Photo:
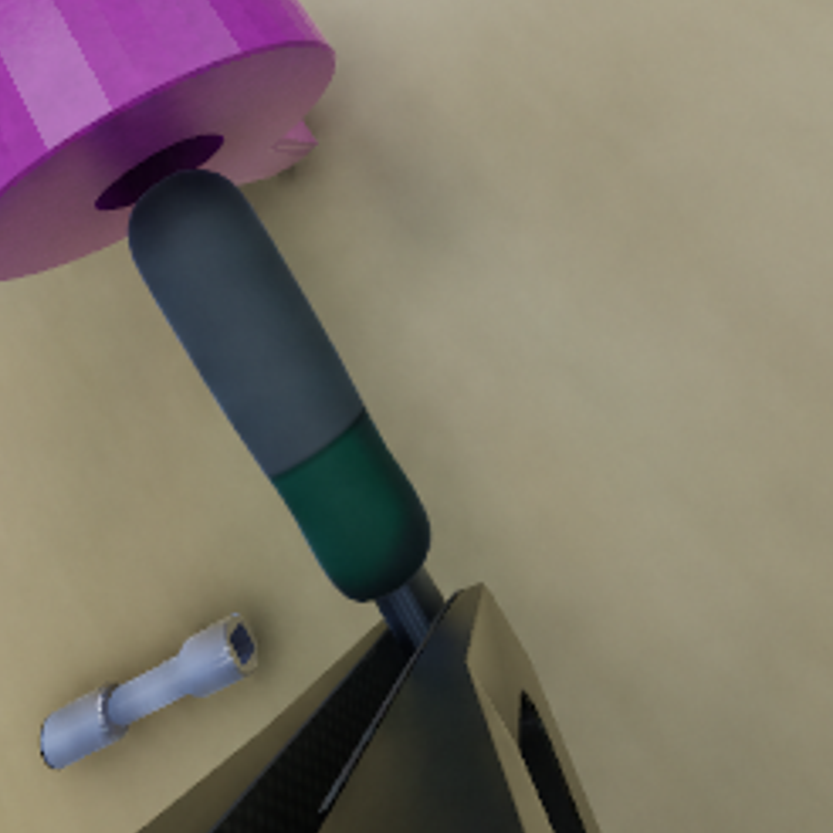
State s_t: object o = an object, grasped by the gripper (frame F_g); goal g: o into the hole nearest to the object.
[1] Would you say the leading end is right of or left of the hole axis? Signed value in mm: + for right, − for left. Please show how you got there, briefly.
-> Leading end at (164, 182), hole at (161, 172)
Gap along the axis ≈ 1.2 mm
Pushed straight in, it lands at (160, 176)
Its miss has a component of 2.3 px left
Scale that way ≈ 5.67 px/mm
Offset = 2.3 / 5.67 = 0.4 mm
So: -0.4
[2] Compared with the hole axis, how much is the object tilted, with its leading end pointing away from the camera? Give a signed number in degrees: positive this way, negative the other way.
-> -1
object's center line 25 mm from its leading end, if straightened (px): (235, 309)
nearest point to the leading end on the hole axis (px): (165, 178)
